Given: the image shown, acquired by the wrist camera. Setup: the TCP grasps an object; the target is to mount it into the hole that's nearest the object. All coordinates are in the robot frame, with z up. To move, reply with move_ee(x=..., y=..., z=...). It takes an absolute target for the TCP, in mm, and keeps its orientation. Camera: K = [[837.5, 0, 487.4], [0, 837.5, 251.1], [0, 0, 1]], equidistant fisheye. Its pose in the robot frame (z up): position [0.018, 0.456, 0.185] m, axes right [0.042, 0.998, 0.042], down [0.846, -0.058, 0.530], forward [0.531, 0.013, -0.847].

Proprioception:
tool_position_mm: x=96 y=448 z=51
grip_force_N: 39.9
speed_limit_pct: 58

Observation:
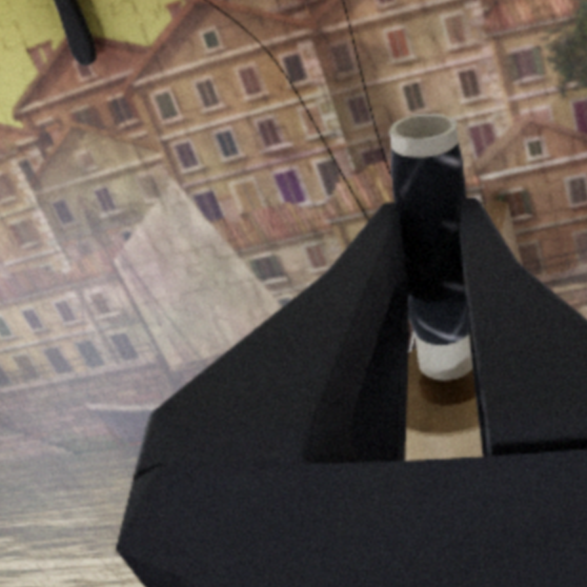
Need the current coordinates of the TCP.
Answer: x=96 y=448 z=51
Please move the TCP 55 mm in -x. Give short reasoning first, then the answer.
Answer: Now at x=96 y=448 z=51
Move by x=-55 y=0 z=0
x: 96 - 55 = 41
y: 448 + 0 = 448
z: 51 + 0 = 51
=> move_ee(x=41, y=448, z=51)
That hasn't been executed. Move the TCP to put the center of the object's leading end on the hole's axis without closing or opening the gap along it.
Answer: move_ee(x=96, y=449, z=53)
